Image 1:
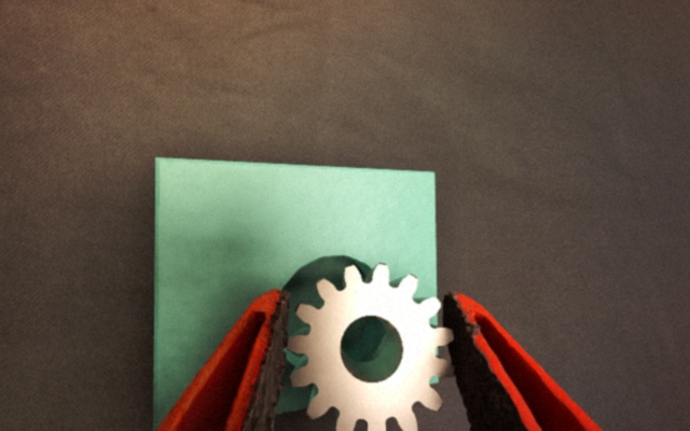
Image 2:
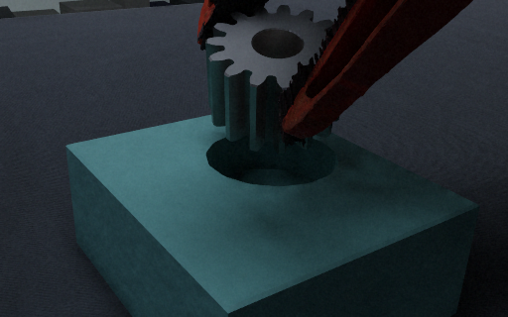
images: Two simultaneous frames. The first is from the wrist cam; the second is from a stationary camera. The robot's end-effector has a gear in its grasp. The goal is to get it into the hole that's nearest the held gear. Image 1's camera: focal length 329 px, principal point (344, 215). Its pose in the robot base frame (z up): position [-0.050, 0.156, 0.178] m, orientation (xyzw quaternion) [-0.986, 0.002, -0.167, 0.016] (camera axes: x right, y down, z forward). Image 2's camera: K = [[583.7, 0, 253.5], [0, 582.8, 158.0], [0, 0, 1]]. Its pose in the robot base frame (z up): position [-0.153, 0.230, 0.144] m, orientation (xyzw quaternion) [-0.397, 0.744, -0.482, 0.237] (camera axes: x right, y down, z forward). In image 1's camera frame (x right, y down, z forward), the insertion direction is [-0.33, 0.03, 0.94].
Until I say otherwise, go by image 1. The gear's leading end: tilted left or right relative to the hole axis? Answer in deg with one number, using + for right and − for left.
17
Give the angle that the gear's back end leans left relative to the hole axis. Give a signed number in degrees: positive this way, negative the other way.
17
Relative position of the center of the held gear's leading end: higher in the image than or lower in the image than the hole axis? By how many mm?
3.8 mm lower
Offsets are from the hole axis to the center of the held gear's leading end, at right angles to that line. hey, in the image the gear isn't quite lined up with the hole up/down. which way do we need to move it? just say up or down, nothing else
up
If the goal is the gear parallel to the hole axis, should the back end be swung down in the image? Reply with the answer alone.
Yes
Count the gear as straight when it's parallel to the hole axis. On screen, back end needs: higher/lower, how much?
Lower, 13°
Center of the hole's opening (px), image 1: (335, 315)
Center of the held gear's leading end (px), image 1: (363, 337)
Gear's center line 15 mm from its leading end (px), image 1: (367, 342)
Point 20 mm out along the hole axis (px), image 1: (355, 332)
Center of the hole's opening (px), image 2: (272, 155)
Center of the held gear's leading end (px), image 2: (274, 108)
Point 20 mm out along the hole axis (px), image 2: (274, 97)
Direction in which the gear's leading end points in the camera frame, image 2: [-0.01, 0.69, 0.72]
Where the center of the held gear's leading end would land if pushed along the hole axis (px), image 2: (272, 147)
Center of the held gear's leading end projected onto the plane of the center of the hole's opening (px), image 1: (348, 324)
